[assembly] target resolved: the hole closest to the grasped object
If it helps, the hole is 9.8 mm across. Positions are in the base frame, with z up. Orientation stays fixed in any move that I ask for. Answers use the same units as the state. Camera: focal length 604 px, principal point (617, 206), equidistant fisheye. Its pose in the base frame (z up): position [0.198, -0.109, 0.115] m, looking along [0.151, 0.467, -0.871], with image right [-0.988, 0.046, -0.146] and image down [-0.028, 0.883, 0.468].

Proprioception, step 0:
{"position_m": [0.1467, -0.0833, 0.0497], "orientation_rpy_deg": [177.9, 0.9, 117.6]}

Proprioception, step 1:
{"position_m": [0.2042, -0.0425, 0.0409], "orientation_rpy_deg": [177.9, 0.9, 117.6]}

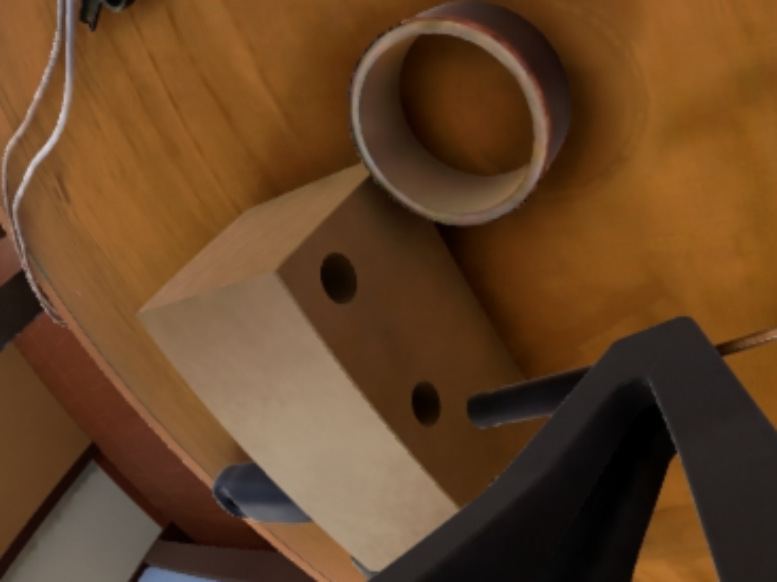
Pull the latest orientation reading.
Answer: [177.9, 0.9, 117.6]
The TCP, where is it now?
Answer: [0.2042, -0.0425, 0.0409]
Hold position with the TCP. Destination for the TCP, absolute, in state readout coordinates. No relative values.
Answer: [0.2042, -0.0425, 0.0409]
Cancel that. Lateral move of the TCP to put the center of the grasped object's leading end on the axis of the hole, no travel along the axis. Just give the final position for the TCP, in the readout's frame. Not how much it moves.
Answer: [0.2044, -0.0431, 0.0378]
